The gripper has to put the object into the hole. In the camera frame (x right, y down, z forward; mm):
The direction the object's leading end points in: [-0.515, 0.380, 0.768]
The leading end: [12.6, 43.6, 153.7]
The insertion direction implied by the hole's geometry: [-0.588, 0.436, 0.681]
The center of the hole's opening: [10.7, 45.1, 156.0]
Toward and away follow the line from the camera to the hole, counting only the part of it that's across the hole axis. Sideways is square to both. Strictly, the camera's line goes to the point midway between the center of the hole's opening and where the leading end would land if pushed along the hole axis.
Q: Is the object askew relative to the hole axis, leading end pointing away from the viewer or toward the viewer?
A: away

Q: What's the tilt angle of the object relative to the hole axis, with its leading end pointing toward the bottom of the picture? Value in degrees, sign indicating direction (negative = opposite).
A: -3

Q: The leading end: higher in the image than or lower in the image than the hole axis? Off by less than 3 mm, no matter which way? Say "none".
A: none
